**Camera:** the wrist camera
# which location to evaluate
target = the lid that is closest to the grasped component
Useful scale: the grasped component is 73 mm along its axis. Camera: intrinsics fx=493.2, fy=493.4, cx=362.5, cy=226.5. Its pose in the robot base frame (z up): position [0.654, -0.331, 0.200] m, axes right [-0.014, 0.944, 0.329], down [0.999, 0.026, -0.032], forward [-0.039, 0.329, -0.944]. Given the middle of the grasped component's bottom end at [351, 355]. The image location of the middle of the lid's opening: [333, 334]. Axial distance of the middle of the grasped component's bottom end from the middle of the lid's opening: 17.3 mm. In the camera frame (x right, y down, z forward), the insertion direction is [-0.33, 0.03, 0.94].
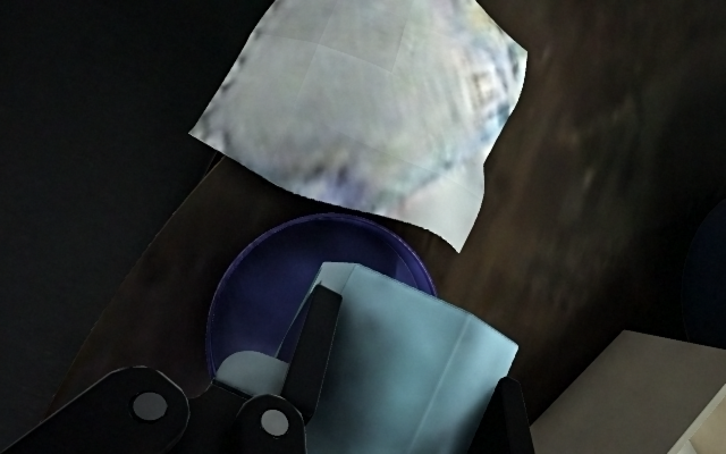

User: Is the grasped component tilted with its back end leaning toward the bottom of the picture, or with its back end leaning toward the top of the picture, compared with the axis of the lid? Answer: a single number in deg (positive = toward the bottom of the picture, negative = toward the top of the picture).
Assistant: -2
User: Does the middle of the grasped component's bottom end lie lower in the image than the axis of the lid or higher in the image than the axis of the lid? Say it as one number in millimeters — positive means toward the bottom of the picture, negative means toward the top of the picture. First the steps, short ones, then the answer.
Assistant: Leading end at [351, 355], lid at [333, 334]
Gap along the axis ≈ 17.3 mm
Pushed straight in, it lands at [337, 345]
Its miss has a component of 11.0 px toward the bottom of the picture
Scale that way ≈ 2.61 px/mm
Offset = 11.0 / 2.61 = 4.2 mm
=> 4.2
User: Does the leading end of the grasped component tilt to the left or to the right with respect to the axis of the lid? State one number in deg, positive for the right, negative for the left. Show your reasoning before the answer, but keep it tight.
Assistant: Leading end at [351, 355]
50 mm back along its center line: [385, 391]
If it were straight, that would be at [411, 396]
The difference has a component of 24.9 px to the left
At about 3.62 px/mm, that's 24.9 / 3.62 = 6.9 mm
Its back end leans asin(6.9 / 50) = 8° that way, so its leading end points to the right
=> 8
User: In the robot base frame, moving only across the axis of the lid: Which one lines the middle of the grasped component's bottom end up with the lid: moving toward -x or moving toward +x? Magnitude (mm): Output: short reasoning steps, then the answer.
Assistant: Move to the right ≈ -1.6 mm, along [-0.01, 1.00, 0.00]
Move toward the bottom of the picture ≈ -4.2 mm, along [1.00, 0.01, 0.00]
x: -1.6 × -0.01 + -4.2 × 1.0 = -4.2 mm
=> -x, 4.2 mm
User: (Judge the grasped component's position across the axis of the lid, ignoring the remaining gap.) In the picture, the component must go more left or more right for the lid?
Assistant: More left
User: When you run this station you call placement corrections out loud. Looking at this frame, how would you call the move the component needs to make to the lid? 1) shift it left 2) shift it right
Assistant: 1
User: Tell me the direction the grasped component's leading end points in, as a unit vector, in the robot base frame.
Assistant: [0.04, 0.14, -0.99]
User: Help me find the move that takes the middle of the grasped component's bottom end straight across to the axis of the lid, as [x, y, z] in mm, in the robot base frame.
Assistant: [-4.2, -1.7, 0.0]
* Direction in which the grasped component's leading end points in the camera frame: [-0.20, 0.07, 0.98]
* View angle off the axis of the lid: 19°
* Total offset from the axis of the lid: 4.5 mm
